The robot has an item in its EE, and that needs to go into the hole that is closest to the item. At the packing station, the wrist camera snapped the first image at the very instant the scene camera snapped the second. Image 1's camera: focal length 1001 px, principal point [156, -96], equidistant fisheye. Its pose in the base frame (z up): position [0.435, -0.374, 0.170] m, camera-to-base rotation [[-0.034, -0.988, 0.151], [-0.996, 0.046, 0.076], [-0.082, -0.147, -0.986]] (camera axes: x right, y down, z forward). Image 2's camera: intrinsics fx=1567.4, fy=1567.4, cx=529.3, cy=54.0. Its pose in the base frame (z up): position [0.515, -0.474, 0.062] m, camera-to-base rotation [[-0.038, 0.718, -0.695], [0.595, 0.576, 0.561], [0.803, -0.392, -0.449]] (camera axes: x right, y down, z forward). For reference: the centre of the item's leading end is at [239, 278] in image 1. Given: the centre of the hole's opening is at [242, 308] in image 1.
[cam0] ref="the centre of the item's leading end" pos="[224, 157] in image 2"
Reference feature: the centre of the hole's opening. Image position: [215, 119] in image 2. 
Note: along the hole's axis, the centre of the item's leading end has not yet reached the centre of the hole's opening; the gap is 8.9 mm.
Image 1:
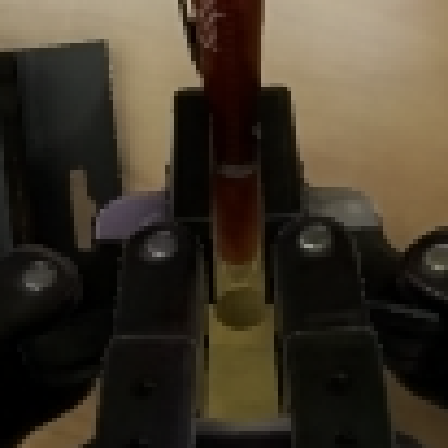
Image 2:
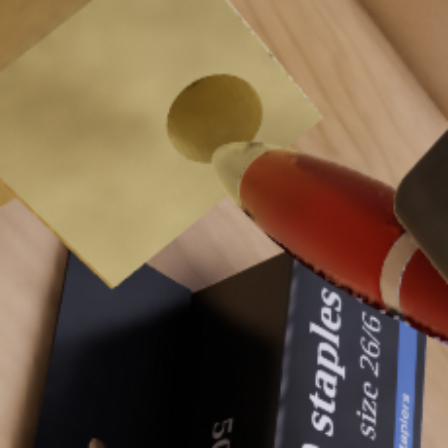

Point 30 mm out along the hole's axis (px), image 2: [281, 217]
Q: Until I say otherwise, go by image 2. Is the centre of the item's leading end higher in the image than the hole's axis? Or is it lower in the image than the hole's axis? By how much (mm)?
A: Lower, 2 mm
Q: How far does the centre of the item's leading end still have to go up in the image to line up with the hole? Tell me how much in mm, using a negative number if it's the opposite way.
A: 2
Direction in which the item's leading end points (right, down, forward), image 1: [0.08, 0.77, 0.64]
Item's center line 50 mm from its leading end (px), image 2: [414, 265]
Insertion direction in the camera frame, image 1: [0.09, 0.89, 0.44]
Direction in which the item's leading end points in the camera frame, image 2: [-0.57, -0.18, 0.80]
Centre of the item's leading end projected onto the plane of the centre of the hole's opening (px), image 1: [240, 302]
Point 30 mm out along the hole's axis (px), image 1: [236, 223]
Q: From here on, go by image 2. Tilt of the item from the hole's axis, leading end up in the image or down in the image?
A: Down
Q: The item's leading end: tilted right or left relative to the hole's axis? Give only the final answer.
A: Left
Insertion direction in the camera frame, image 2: [-0.44, -0.38, 0.82]
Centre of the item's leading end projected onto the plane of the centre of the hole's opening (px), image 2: [206, 130]
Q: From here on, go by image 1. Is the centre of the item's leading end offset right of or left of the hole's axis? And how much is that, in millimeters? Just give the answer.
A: 0 mm
